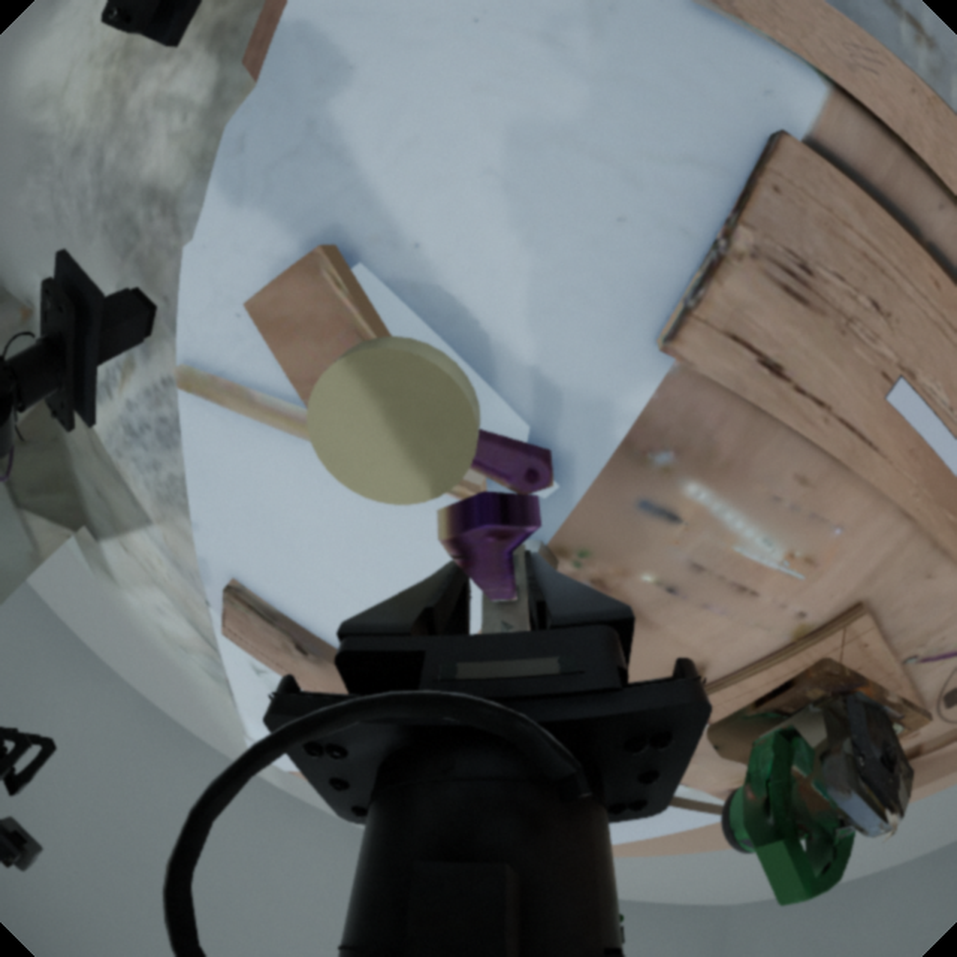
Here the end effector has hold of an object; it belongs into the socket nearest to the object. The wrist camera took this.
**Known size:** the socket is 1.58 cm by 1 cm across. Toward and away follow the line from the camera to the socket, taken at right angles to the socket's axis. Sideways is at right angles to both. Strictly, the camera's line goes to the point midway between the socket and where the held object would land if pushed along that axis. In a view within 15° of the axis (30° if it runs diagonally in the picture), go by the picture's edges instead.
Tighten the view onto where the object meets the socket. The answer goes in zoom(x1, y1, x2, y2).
zoom(440, 510, 590, 660)
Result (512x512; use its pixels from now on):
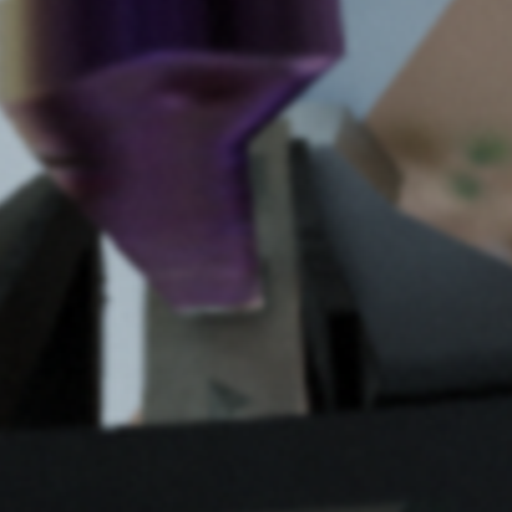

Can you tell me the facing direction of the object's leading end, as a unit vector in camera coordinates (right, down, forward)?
[0.13, 0.41, 0.90]

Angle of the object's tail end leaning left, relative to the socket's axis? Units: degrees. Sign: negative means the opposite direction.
0

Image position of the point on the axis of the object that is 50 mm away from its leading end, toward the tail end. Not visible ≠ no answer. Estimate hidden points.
(189, 219)

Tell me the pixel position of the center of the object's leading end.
(218, 284)

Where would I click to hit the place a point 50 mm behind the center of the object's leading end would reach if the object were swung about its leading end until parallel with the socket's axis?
(157, 147)

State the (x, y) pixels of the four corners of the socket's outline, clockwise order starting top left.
(175, 264), (269, 257), (270, 313), (175, 320)

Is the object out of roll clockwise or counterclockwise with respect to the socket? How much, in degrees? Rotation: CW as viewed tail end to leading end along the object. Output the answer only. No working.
Counterclockwise, 2°

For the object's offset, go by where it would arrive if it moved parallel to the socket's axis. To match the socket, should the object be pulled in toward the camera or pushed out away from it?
Pushed out

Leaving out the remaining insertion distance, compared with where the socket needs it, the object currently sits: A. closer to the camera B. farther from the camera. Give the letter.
A

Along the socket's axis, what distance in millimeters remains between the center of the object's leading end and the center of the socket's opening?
6.0 mm

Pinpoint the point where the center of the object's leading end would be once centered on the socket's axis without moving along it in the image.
(216, 275)

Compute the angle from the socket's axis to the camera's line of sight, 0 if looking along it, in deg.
23°

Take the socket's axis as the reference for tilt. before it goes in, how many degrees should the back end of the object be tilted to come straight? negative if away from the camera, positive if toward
-13°

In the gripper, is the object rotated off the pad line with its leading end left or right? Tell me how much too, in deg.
Right, 1°

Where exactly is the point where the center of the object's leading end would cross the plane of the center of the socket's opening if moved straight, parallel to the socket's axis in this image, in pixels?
(224, 297)

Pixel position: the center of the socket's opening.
(222, 288)
